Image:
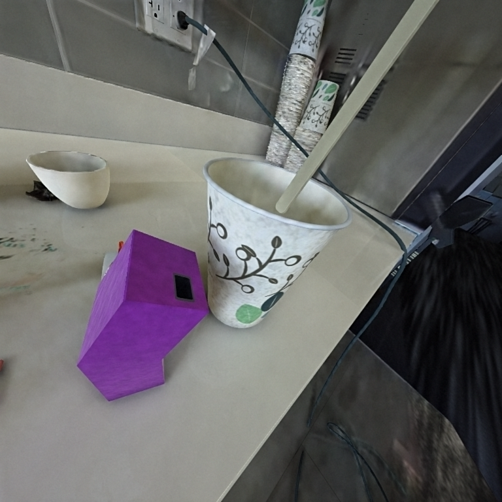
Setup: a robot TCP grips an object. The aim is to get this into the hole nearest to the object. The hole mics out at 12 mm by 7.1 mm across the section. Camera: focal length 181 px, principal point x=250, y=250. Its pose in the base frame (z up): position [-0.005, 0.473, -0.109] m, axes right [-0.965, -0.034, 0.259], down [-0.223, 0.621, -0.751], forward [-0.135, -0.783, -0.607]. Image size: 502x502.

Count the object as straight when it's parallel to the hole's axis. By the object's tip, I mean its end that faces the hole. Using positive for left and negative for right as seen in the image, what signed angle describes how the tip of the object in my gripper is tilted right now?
-8°
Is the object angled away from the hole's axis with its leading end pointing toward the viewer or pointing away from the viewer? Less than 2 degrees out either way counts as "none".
Away
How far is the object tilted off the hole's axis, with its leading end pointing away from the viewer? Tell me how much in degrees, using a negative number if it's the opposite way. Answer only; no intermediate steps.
6
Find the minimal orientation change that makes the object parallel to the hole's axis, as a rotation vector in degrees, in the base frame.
[3, -9, -1]
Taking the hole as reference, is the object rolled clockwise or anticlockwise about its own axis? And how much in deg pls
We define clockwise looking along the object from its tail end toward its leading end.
Anticlockwise, 1 degree
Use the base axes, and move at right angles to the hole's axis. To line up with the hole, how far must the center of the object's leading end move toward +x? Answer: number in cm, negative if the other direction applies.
0.82
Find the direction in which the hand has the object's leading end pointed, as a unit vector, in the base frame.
[0.28, 0.16, -0.95]
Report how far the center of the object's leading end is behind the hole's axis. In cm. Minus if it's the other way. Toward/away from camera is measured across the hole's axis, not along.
0.56
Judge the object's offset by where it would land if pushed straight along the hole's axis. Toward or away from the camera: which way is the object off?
Away from the camera
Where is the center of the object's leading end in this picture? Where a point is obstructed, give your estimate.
x=278, y=211
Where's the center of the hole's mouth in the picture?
x=183, y=287
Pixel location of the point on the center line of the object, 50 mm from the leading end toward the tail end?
x=391, y=50
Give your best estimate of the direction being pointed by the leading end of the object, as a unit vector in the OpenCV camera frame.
[-0.52, 0.75, 0.41]
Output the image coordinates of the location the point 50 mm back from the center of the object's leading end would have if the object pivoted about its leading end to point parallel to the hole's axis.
x=400, y=79
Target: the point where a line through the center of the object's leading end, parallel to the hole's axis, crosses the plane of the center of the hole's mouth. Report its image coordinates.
x=203, y=292
